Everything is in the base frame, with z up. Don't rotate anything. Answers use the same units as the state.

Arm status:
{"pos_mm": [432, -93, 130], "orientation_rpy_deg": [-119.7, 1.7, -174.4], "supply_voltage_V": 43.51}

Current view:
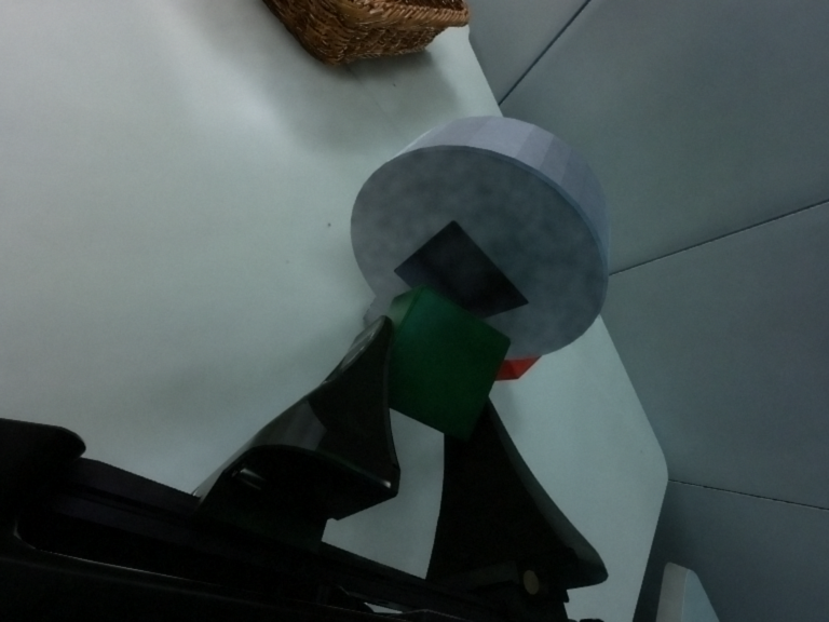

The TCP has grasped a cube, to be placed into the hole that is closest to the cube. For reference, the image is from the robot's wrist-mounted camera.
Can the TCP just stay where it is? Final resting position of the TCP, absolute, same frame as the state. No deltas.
[432, -93, 130]

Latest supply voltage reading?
43.51 V
